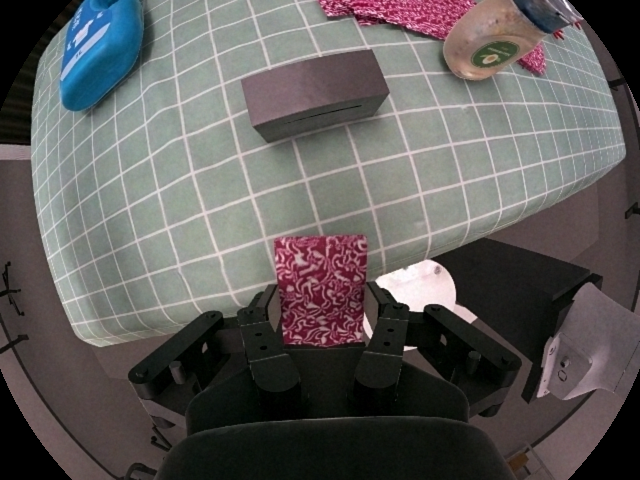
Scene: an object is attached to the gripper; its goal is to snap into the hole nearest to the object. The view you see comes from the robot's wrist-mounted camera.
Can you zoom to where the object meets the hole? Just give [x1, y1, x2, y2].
[150, 60, 490, 400]
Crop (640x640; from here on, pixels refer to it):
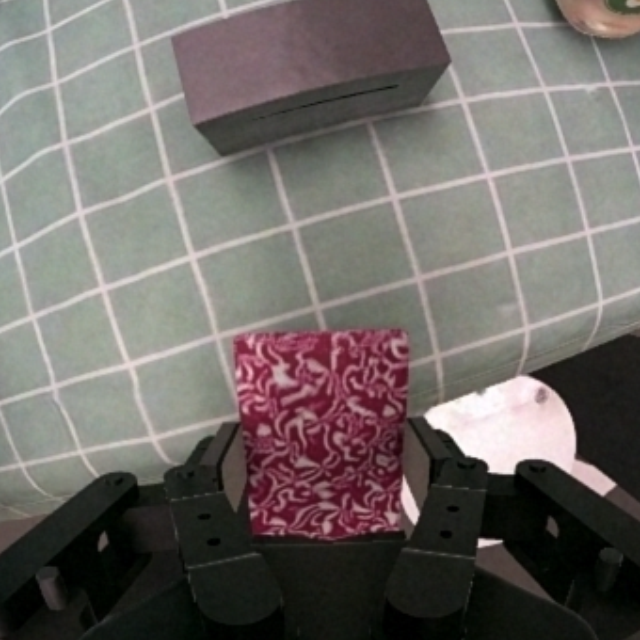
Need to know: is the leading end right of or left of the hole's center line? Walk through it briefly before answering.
Leading end at (321,331), hole at (325,101)
Gap along the axis ≈ 80.4 mm
Pushed straight in, it lands at (253,92)
Its miss has a component of 66.8 px left
Scale that way ≈ 2.86 px/mm
Offset = 66.8 / 2.86 = 23.4 mm
Answer: left
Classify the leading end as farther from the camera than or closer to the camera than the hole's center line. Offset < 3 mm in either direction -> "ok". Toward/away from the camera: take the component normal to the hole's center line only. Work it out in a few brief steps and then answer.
Leading end at (321,331), hole at (325,101)
Gap along the axis ≈ 80.4 mm
Pushed straight in, it lands at (253,92)
Its miss has a component of 28.1 px closer to the camera
Scale that way ≈ 0.99 px/mm
Offset = 28.1 / 0.99 = 28.4 mm
Answer: closer
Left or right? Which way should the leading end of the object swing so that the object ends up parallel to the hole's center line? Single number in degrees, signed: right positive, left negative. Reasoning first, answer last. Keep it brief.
Leading end at (321,331)
50 mm back along its center line: (325,469)
If it were straight, that would be at (360,469)
The difference has a component of 35.2 px left
At about 2.86 px/mm, that's 35.2 / 2.86 = 12.3 mm
Its rear end leans asin(12.3 / 50) = 14° that way, so its leading end points right
Answer: -14
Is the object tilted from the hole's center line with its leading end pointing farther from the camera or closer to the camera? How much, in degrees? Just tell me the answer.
closer, 4°
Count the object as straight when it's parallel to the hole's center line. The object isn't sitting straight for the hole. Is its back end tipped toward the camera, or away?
Away
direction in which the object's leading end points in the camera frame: [-0.03, -0.97, -0.25]
